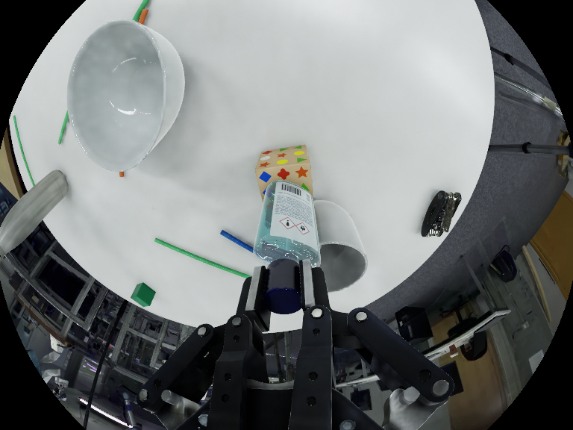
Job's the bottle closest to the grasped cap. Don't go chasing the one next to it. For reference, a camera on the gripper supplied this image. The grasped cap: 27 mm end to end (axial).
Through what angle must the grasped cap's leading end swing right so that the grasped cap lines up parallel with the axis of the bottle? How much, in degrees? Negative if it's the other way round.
1

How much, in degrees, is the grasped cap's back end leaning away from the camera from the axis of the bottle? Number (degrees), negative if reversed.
-11

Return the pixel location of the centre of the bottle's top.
(287,264)

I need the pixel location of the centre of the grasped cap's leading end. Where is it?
(284,272)

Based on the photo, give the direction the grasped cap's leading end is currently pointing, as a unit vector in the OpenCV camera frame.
[0.01, -0.44, 0.90]

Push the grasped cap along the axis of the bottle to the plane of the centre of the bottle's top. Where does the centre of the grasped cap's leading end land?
(284,264)

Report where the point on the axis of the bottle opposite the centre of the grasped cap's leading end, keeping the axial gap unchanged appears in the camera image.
(287,271)

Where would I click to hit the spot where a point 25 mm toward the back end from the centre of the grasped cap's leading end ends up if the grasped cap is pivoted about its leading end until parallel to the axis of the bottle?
(282,305)
